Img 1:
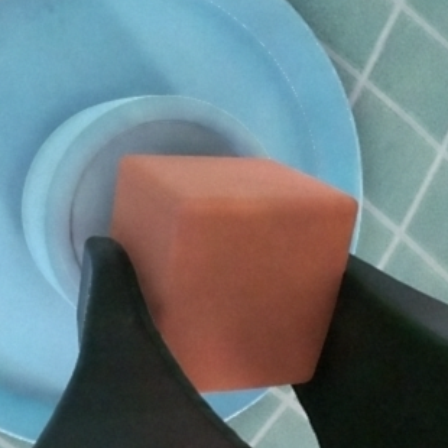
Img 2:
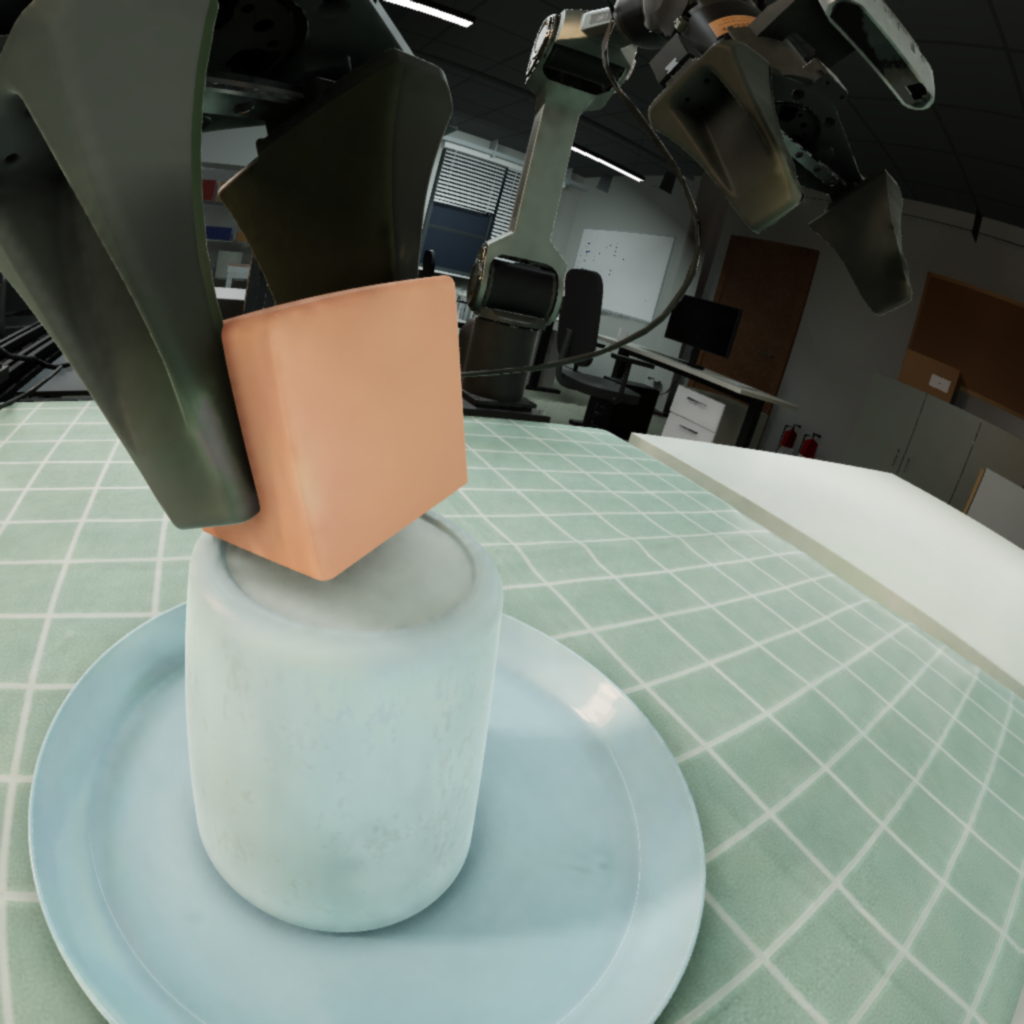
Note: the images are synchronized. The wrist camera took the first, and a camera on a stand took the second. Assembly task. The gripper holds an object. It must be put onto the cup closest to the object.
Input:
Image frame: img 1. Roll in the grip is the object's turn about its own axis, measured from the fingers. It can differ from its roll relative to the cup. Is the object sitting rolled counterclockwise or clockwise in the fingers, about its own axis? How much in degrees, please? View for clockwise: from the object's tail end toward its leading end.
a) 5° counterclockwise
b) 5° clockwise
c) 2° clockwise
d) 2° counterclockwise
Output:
b
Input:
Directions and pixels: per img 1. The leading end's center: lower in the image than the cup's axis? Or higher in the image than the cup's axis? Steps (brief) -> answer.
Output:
Leading end at (188, 238), cup at (170, 222)
Gap along the axis ≈ 9.1 mm
Pushed straight on, it lands at (180, 235)
Its miss has a component of 12.6 px toward the bottom of the picture
Scale that way ≈ 4.56 px/mm
Offset = 12.6 / 4.56 = 2.8 mm
=> Lower
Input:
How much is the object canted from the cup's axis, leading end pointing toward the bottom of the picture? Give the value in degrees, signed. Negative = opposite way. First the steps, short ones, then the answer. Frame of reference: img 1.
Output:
Leading end at (188, 238)
30 mm back along its center line: (248, 299)
If it were straight, that would be at (225, 255)
The difference has a component of 45.7 px toward the bottom of the picture
At about 6.17 px/mm, that's 45.7 / 6.17 = 7.4 mm
Its tail end leans asin(7.4 / 30) = 14° that way, so its leading end points toward the top of the picture
=> -14
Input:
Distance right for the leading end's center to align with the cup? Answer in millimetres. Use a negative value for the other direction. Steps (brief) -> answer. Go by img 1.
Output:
Leading end at (188, 238), cup at (170, 222)
Gap along the axis ≈ 9.1 mm
Pushed straight on, it lands at (180, 235)
Its miss has a component of 10.4 px right
Scale that way ≈ 4.36 px/mm
Offset = 10.4 / 4.36 = 2.4 mm
=> -2.4
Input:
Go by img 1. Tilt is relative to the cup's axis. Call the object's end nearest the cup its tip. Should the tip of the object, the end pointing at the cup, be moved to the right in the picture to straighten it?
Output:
Yes
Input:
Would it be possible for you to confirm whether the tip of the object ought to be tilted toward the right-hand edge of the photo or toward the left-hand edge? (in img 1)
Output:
It ought to be tilted toward the right-hand edge.
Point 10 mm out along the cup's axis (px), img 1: (178, 225)
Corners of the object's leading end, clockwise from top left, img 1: (116, 150), (275, 159), (246, 315), (96, 316)
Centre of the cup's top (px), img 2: (349, 552)
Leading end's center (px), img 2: (333, 503)
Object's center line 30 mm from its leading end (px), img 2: (301, 322)
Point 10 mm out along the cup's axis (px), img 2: (354, 501)
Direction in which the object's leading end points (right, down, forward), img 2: [0.06, 0.90, 0.44]
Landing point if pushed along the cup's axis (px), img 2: (328, 550)
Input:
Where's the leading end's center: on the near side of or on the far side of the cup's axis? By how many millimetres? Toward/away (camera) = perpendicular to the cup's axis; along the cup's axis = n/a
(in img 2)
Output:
Near side, 0.1 mm
